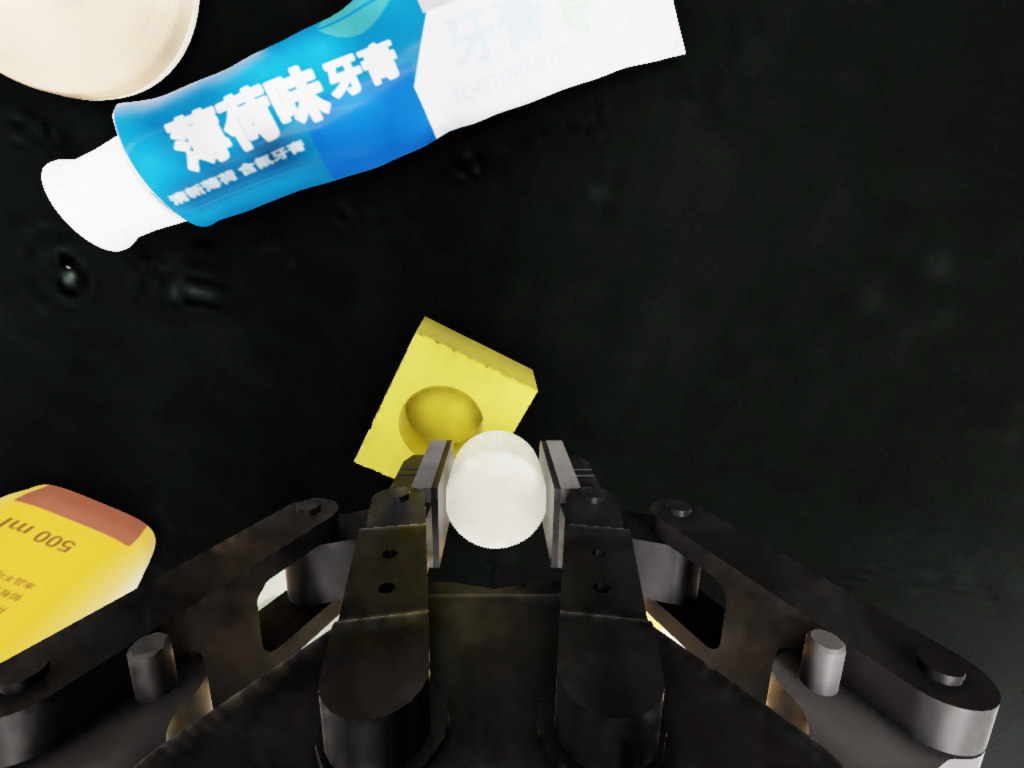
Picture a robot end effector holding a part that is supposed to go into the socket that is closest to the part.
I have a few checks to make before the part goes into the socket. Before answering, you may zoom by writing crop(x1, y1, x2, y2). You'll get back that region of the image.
crop(330, 250, 660, 580)
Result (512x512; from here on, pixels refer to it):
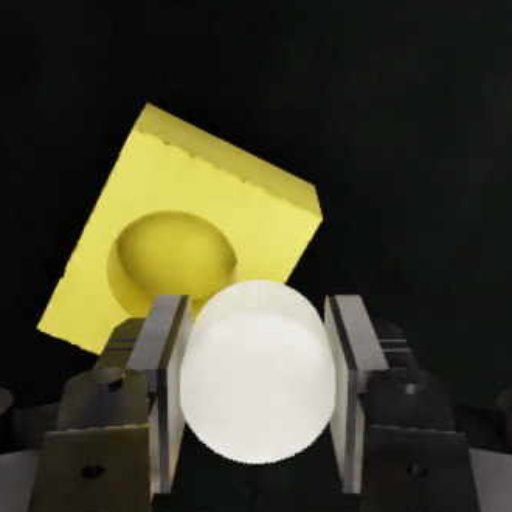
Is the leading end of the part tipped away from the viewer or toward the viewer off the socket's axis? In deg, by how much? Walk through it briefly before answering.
Leading end at [258, 346]
20 mm back along its center line: [258, 379]
If it were straight, that would be at [259, 401]
The difference has a component of 20.1 px toward the viewer
At about 4.58 px/mm, that's 20.1 / 4.58 = 4.4 mm
Its back end leans asin(4.4 / 20) = 13° that way, so its leading end points away from the viewer
Final answer: away, 13 deg
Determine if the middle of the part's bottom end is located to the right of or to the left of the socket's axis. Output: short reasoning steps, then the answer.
Leading end at [258, 346], socket at [172, 271]
Gap along the axis ≈ 22.4 mm
Pushed straight in, it lands at [257, 298]
Its miss has a component of 86.9 px to the right
Scale that way ≈ 4.21 px/mm
Offset = 86.9 / 4.21 = 20.6 mm
Final answer: right
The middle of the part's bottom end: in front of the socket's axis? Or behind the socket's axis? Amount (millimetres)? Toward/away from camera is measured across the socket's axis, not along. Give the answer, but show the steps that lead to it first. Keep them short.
Leading end at [258, 346], socket at [172, 271]
Gap along the axis ≈ 22.4 mm
Pushed straight in, it lands at [257, 298]
Its miss has a component of 19.4 px away from the viewer
Scale that way ≈ 3.79 px/mm
Offset = 19.4 / 3.79 = 5.1 mm
Final answer: behind, 5.1 mm
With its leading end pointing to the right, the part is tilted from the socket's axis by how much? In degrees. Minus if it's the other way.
2
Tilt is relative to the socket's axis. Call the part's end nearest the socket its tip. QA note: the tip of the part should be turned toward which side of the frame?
Left
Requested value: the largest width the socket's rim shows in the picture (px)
133 px
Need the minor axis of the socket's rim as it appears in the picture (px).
119 px
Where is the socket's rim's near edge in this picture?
[177, 210]
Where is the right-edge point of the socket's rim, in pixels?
[238, 277]
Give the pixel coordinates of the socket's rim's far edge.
[168, 329]
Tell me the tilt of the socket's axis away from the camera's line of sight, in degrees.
26 deg
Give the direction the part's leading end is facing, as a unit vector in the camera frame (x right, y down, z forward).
[-0.03, -0.13, 0.99]
